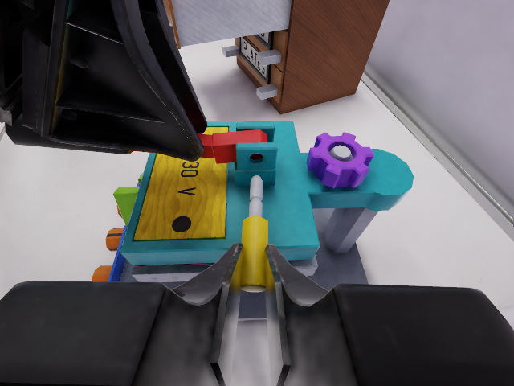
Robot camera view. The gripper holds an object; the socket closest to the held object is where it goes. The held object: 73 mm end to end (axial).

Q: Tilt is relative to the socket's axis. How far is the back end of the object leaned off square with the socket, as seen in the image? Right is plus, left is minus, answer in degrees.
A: -3°
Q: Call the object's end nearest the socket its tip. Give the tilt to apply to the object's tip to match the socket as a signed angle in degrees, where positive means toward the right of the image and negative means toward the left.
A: -3°
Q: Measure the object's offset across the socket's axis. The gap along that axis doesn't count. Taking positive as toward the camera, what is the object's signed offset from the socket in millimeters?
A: -4.6 mm
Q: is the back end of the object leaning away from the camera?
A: yes
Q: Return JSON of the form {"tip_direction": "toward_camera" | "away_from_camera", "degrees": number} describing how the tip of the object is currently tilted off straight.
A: {"tip_direction": "toward_camera", "degrees": 3}
